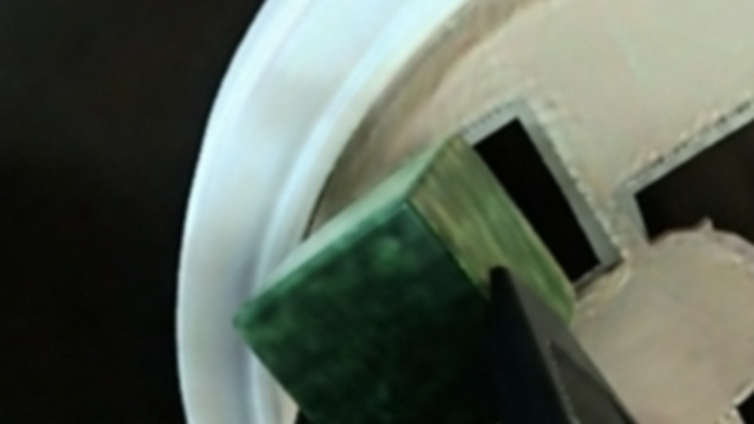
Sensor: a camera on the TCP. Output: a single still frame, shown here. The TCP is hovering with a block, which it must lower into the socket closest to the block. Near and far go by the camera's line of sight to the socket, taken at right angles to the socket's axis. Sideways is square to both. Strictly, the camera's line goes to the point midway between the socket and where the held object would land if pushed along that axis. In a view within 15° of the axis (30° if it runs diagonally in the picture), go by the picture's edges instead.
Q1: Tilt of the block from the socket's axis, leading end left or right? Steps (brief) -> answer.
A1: Leading end at [439, 266]
20 mm back along its center line: [405, 324]
If it were straight, that would be at [466, 325]
The difference has a component of 52.9 px left
At about 7.88 px/mm, that's 52.9 / 7.88 = 6.7 mm
Its rear end leans asin(6.7 / 20) = 20° that way, so its leading end points right
So: Right
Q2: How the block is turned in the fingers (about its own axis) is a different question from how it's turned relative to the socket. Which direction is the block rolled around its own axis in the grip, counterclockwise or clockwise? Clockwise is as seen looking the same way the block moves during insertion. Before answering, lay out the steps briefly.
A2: Across its leading end, its midline runs from [377, 185] to [497, 343]
Square in the fingers, that would run from [375, 186] to [499, 342]
So it's rolled about 2° clockwise
So: Clockwise
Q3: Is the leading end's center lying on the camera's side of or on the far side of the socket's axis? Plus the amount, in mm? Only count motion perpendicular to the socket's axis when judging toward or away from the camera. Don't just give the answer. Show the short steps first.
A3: Leading end at [439, 266], socket at [480, 248]
Gap along the axis ≈ 14.2 mm
Pushed straight in, it lands at [424, 232]
Its miss has a component of 40.6 px towards the camera
Scale that way ≈ 5.74 px/mm
Offset = 40.6 / 5.74 = 7.1 mm
So: 7.1 mm to the camera's side
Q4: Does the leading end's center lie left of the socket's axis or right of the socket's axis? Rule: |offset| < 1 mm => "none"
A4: Left
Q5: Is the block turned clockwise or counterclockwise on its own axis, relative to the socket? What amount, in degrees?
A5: 4 degrees counterclockwise
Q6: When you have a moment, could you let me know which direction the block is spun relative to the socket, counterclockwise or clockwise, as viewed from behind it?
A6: Counterclockwise
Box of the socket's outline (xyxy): [325, 92, 626, 383]
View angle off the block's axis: 25 degrees
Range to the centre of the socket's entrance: 15.1 cm
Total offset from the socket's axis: 9.8 mm
